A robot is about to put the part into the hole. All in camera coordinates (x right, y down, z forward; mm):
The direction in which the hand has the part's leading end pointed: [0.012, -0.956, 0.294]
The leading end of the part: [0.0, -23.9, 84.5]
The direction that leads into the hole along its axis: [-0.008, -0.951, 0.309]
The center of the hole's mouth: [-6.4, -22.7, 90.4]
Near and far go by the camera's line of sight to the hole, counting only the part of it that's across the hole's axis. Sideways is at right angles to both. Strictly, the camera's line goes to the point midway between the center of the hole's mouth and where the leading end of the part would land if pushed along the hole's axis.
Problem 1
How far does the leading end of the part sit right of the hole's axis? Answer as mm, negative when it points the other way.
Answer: +6

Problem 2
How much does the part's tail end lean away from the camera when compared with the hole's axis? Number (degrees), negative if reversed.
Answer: +1

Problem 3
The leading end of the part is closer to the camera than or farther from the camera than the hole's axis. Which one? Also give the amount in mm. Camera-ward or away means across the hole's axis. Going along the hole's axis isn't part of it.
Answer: Closer, 6 mm

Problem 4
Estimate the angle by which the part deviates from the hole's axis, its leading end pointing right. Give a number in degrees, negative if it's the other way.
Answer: +1
